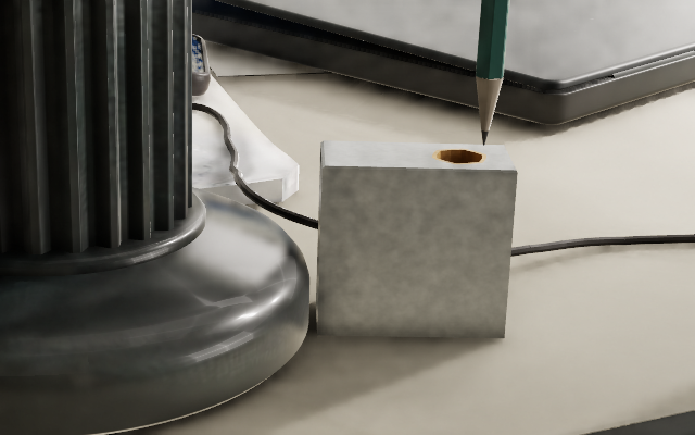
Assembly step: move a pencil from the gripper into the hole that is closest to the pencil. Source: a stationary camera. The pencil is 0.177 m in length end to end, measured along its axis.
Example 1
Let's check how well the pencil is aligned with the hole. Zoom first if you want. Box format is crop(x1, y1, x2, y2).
crop(410, 20, 600, 210)
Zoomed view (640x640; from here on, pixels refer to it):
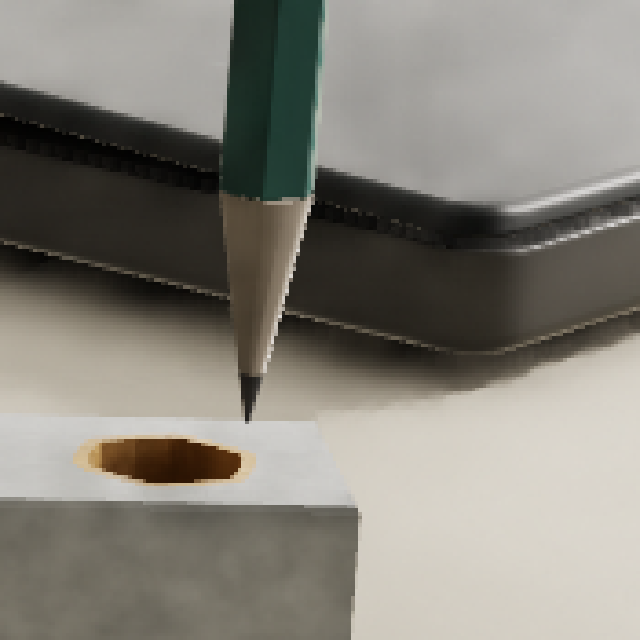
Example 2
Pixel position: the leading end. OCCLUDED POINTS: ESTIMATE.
(247, 422)
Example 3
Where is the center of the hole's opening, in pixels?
(164, 460)
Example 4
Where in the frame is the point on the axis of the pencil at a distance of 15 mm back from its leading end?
(263, 230)
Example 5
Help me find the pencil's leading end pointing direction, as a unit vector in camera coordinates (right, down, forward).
[-0.05, 0.94, 0.33]
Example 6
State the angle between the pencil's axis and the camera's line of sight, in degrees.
74
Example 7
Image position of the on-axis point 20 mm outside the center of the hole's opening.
(181, 206)
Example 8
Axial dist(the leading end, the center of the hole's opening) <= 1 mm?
No
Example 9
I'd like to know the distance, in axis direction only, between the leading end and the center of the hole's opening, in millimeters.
4.3
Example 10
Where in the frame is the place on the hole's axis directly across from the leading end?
(168, 405)
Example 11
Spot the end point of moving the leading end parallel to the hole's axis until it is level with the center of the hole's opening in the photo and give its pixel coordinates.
(243, 477)
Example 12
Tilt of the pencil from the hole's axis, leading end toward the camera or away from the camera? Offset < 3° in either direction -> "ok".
ok
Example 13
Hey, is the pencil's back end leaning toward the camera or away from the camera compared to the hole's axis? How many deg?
0°
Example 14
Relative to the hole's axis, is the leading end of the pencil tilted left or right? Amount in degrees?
1° left
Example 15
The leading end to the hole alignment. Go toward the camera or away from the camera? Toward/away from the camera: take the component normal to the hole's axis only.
Away
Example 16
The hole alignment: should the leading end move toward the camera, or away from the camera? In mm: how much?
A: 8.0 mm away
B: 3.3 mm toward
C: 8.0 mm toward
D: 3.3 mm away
D
